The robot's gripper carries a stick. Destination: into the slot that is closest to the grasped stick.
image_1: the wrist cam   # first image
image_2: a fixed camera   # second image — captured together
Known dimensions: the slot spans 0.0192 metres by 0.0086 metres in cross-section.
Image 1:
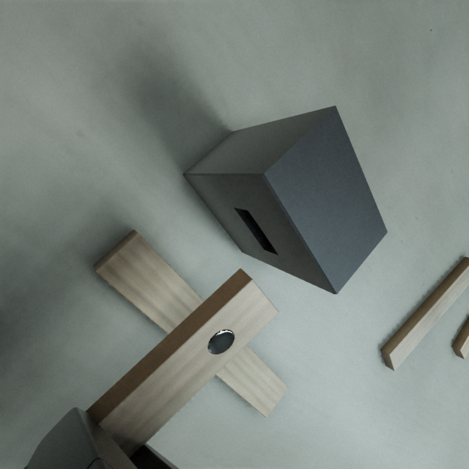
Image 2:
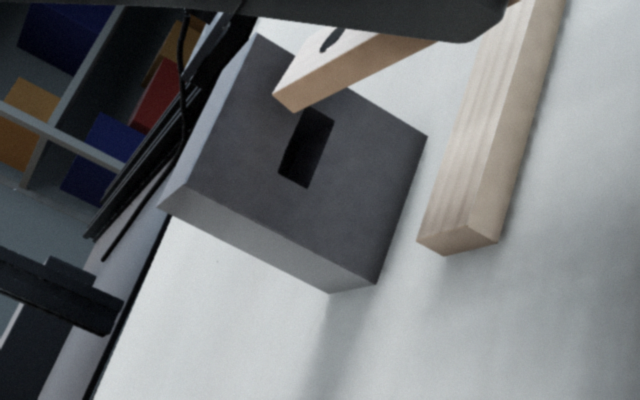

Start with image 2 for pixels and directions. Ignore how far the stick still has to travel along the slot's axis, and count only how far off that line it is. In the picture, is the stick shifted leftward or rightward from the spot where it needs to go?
It's shifted leftward.
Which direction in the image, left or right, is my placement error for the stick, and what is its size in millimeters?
Left, 7.6 mm
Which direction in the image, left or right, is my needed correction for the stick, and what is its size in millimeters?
Right, 7.6 mm
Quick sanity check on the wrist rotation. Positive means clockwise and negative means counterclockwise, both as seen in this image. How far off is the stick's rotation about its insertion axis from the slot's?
8°
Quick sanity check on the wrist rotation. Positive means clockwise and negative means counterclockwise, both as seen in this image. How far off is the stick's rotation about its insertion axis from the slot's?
8°
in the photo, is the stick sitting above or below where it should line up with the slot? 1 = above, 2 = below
1
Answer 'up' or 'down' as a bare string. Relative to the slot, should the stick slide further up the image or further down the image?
down
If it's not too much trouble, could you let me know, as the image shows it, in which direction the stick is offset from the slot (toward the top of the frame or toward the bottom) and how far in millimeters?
Toward the top of the frame, 11.4 mm
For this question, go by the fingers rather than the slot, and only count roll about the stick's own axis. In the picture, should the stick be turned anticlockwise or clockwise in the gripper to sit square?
anticlockwise
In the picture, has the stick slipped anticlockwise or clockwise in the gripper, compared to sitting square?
clockwise
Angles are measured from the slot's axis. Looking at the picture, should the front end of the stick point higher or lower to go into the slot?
lower
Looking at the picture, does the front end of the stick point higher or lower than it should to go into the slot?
higher
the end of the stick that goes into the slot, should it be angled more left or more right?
right
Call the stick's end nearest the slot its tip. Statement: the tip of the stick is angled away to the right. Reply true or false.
false
